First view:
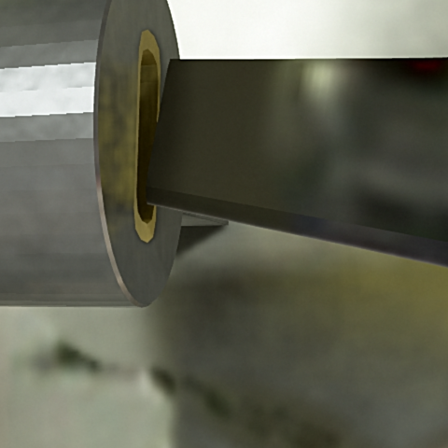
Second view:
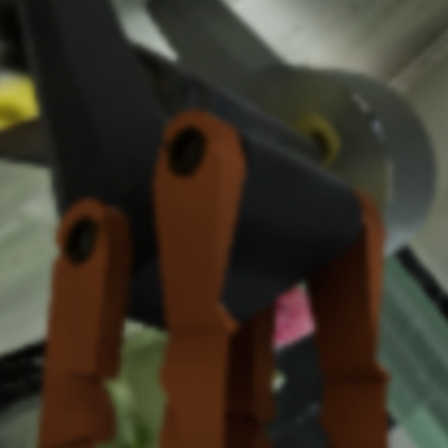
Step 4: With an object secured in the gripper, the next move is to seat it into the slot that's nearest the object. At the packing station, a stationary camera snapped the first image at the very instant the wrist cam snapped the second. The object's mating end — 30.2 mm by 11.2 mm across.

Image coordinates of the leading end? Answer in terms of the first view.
(159, 131)

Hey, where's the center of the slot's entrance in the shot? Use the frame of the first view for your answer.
(147, 136)

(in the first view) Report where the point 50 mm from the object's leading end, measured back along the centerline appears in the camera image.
(445, 160)

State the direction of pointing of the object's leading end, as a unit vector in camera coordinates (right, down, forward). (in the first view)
[-0.96, -0.15, 0.25]

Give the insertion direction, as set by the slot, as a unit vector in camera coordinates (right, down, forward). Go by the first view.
[-0.92, -0.02, 0.39]

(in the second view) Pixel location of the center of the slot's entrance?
(287, 166)

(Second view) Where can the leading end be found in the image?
(282, 168)

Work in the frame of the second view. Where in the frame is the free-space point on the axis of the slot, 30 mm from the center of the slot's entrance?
(235, 170)

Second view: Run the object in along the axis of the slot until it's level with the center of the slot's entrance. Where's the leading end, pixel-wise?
(286, 167)

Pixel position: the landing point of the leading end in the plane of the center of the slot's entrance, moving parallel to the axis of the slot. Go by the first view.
(147, 132)

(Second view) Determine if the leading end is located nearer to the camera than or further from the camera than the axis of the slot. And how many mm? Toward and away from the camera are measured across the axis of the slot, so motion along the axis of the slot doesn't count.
Further, 0.8 mm

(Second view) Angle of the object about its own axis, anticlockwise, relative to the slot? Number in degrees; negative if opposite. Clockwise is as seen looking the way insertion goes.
-15

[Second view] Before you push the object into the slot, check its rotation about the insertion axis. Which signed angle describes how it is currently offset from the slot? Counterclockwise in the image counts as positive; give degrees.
-15°

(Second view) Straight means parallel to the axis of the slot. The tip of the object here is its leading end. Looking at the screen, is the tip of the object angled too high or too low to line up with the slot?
Too low

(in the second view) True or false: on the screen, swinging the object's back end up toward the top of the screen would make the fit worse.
True

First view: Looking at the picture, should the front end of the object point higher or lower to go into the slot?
lower
